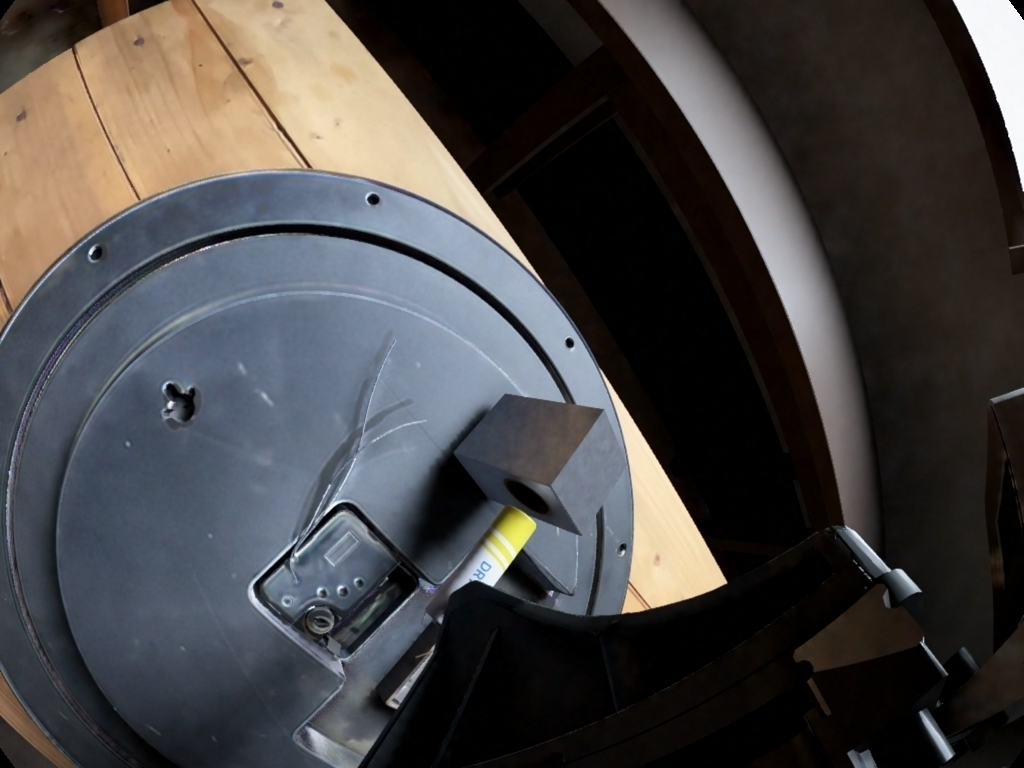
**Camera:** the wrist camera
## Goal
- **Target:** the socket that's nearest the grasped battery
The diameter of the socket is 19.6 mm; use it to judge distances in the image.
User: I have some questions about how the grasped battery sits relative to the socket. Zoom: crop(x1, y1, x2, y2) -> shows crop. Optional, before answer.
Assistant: crop(460, 460, 600, 600)
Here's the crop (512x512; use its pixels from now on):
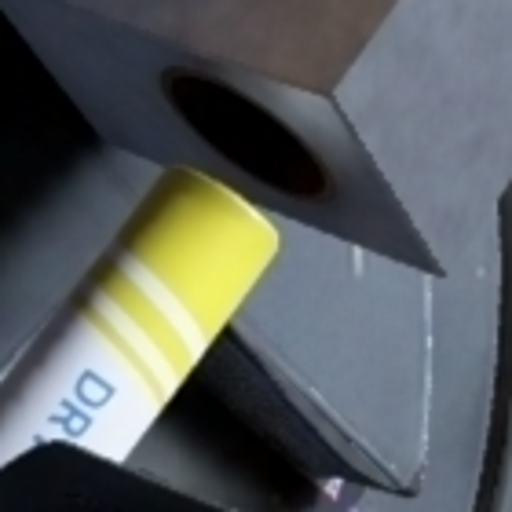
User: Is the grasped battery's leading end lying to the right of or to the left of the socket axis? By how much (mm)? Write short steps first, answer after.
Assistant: Leading end at [226, 201], socket at [246, 137]
Gap along the axis ≈ 7.8 mm
Pushed straight in, it lands at [269, 142]
Its miss has a component of 21.9 px to the right
Scale that way ≈ 9.66 px/mm
Offset = 21.9 / 9.66 = 2.3 mm
Answer: Right, 2.3 mm
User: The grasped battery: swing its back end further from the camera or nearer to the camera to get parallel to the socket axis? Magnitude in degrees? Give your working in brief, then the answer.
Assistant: If it were straight, the grasped battery would be seen about 74° from end-on
It's seen about 77° from end-on
Its back end leans 77 - 74 = 3° further from the camera, so its leading end points nearer to the camera
Answer: Nearer, 3°
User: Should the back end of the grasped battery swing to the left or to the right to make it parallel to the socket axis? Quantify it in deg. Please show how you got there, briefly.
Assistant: Leading end at [226, 201]
20 mm back along its center line: [108, 359]
If it were straight, that would be at [107, 357]
The difference has a component of 2.4 px to the right
At about 10.26 px/mm, that's 2.4 / 10.26 = 0.2 mm
Its back end leans asin(0.2 / 20) = 1° that way, so its leading end points to the left
Answer: Left, 1°
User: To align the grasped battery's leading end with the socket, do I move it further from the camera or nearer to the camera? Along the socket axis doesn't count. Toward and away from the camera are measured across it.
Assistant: Further
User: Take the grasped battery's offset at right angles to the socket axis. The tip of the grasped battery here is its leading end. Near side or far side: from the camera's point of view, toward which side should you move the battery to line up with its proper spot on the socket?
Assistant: Far side
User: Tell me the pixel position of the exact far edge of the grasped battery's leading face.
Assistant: [216, 212]
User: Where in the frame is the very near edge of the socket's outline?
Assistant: [264, 112]
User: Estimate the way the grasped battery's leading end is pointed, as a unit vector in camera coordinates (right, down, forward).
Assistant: [0.58, -0.69, 0.43]
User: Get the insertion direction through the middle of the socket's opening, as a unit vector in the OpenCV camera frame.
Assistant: [0.58, -0.66, 0.48]
